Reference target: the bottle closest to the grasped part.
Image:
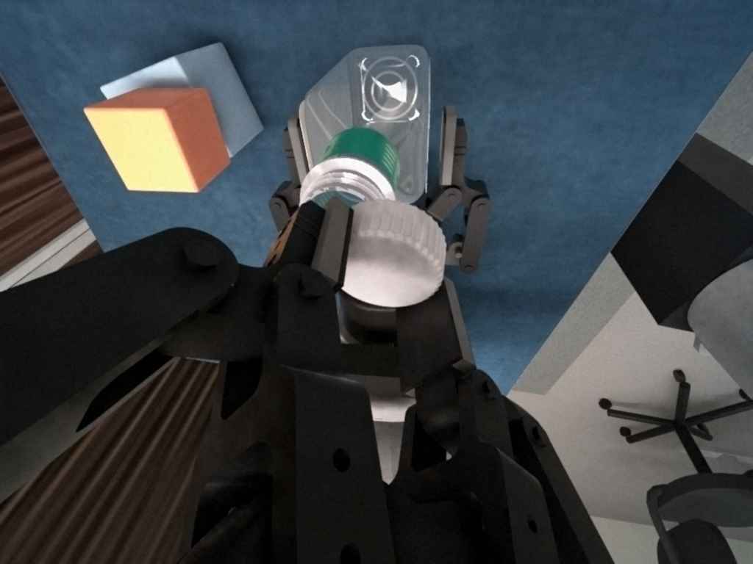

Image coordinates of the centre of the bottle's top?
(340, 225)

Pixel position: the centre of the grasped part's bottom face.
(389, 242)

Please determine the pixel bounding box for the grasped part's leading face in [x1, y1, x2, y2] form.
[334, 197, 446, 277]

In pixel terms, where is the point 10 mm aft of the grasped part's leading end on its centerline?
(383, 266)

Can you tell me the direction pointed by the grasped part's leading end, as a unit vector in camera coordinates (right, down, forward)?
[0.18, -0.79, 0.59]

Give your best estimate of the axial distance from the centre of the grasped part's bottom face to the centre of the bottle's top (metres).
0.0094

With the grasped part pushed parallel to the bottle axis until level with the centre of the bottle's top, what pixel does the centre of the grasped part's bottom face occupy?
(391, 227)

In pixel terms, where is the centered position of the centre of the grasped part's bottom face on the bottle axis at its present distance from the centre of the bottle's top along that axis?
(335, 241)

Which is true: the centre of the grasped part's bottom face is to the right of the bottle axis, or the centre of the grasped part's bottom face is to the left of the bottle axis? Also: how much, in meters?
0.0174 m right

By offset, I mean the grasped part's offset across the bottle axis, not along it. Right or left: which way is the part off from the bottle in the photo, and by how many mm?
Right, 17.4 mm

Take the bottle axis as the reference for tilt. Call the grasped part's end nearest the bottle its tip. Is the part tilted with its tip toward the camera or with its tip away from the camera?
It's tilted 11.4° with its tip toward the camera.

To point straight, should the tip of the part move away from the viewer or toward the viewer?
away

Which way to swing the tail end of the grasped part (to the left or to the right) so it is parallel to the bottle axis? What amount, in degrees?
1.2° right

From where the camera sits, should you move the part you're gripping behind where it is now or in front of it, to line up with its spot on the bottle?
Behind

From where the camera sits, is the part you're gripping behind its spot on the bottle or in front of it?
In front

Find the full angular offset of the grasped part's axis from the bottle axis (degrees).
11.4
